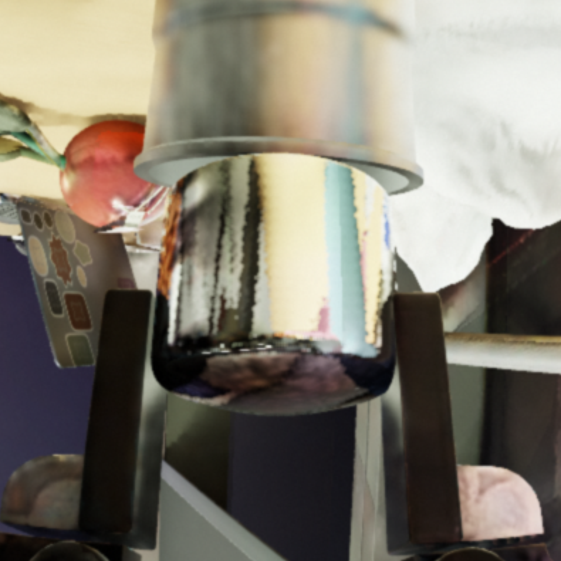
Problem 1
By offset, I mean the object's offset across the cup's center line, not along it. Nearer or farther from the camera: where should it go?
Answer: farther
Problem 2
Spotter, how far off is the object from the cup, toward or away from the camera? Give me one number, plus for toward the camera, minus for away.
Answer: +23.7 mm
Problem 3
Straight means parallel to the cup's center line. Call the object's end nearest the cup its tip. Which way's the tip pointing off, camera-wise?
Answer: Away from the camera.
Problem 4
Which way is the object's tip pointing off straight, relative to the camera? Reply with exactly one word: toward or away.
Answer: away
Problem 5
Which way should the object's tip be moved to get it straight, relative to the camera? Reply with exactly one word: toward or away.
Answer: toward
